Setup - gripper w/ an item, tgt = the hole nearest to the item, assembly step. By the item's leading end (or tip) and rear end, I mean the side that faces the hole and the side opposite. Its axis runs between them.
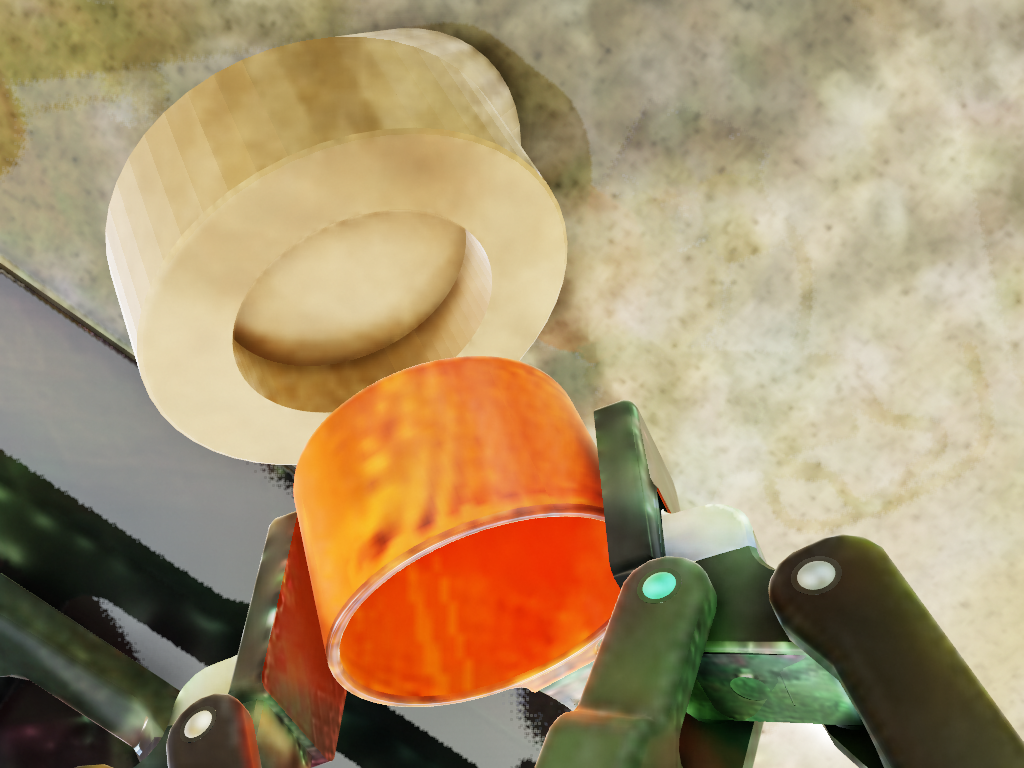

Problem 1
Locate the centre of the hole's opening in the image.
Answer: (367, 318)
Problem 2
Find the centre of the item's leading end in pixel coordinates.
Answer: (434, 452)
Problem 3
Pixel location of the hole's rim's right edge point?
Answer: (489, 261)
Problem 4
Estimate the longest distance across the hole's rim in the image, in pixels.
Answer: 272
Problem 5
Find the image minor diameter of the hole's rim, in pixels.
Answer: 183
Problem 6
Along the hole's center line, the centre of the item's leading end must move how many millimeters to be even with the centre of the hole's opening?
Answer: 35.2 mm
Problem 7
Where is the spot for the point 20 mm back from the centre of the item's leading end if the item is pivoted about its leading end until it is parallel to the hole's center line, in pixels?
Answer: (478, 542)
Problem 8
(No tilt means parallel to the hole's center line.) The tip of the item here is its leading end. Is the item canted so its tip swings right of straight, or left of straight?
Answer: Right
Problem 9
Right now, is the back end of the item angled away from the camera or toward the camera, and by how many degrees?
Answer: Toward the camera, 3 degrees
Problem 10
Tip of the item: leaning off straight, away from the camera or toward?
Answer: Away
